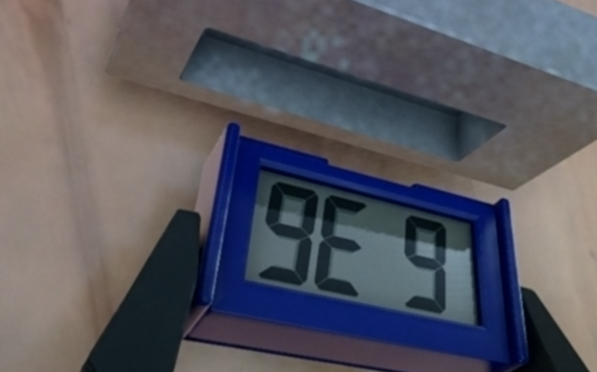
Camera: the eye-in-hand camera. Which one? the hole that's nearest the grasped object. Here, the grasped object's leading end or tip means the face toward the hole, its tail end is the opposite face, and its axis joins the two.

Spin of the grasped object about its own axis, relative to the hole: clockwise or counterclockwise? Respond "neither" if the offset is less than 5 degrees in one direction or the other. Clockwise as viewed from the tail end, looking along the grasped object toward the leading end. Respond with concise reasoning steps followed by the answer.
Across its leading end, its midline runs from (215, 142) to (489, 215)
Matched to the hole, that would run from (216, 141) to (488, 216)
So it's rolled about 1° counterclockwise
Final answer: neither
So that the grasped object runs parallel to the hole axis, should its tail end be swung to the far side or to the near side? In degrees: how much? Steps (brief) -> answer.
If it were straight, the grasped object would be seen about 64° from end-on
It's seen about 58° from end-on
Its tail end leans 64 - 58 = 6° to the near side, so its leading end points to the far side
Final answer: 6 degrees to the far side
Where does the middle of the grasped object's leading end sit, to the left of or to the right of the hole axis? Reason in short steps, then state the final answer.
Leading end at (362, 182), hole at (348, 103)
Gap along the axis ≈ 11.8 mm
Pushed straight in, it lands at (366, 131)
Its miss has a component of 20.4 px right
Scale that way ≈ 4.86 px/mm
Offset = 20.4 / 4.86 = 4.2 mm
Final answer: Right
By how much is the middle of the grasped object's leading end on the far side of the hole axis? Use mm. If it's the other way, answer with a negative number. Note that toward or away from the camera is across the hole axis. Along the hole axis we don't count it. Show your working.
Leading end at (362, 182), hole at (348, 103)
Gap along the axis ≈ 11.8 mm
Pushed straight in, it lands at (366, 131)
Its miss has a component of 26.7 px to the far side
Scale that way ≈ 2.47 px/mm
Offset = 26.7 / 2.47 = 10.8 mm
Final answer: 10.8
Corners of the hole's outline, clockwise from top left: (205, 26), (508, 125), (458, 162), (177, 79)
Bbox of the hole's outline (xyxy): [177, 26, 508, 162]
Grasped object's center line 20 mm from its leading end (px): (360, 274)
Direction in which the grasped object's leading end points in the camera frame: [-0.01, -0.77, 0.64]
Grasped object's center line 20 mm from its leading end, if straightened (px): (355, 278)
